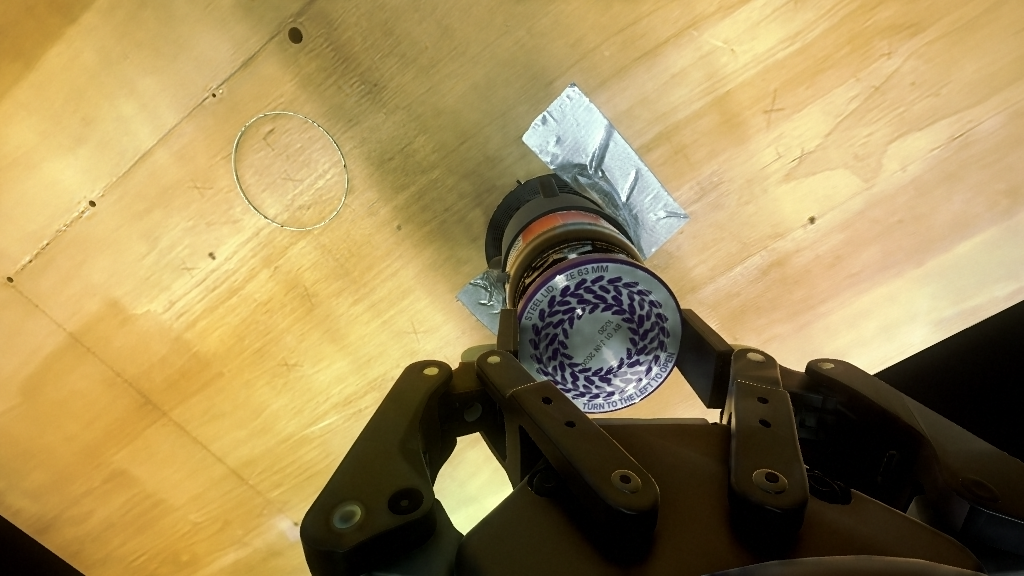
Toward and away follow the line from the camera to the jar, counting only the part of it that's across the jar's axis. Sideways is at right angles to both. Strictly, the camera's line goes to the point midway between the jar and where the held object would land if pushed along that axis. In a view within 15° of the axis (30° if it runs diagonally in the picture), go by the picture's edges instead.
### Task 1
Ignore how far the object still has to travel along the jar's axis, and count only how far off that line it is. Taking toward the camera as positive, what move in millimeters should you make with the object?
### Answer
3.5 mm

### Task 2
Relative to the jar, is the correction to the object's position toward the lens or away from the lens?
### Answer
Toward the lens

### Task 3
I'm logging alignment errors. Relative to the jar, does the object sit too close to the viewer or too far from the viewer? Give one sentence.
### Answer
It sits too far from the viewer.
